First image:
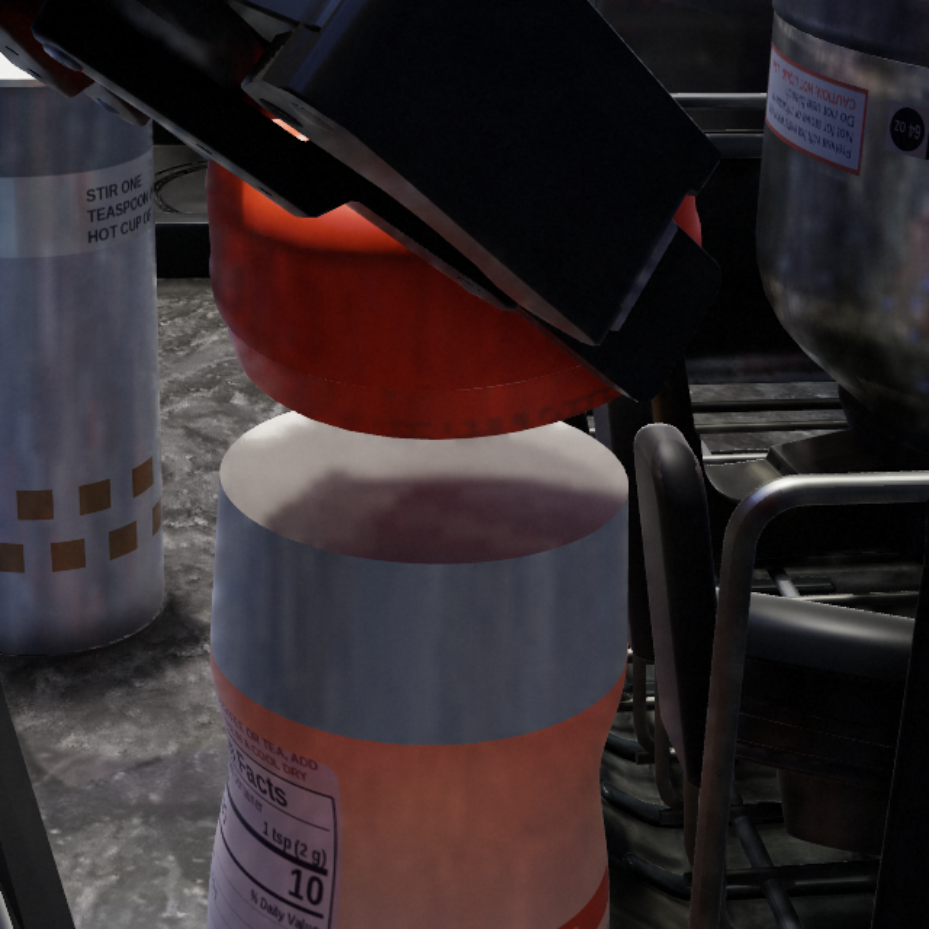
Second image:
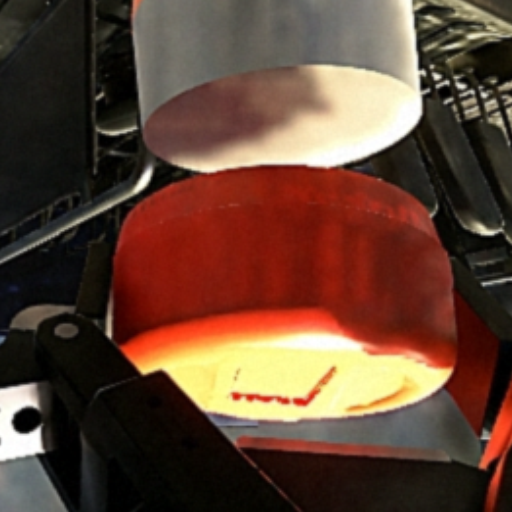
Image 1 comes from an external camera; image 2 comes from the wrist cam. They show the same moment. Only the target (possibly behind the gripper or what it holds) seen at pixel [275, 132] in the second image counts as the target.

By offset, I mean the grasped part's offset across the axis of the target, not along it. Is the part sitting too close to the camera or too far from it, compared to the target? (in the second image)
Too far
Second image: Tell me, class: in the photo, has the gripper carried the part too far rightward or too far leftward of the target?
It has carried it too far leftward.
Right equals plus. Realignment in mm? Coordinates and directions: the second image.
3.9 mm
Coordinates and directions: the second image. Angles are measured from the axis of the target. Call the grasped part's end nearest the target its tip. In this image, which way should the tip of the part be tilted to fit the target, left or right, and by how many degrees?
Left, 2 degrees
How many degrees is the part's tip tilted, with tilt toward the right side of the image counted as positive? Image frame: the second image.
2°
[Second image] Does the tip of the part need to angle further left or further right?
Further left
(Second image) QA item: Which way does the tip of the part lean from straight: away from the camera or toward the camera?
The tip leans 13° away from the camera.
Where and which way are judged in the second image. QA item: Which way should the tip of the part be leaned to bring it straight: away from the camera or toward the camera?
The tip should be leaned 13° toward the camera.
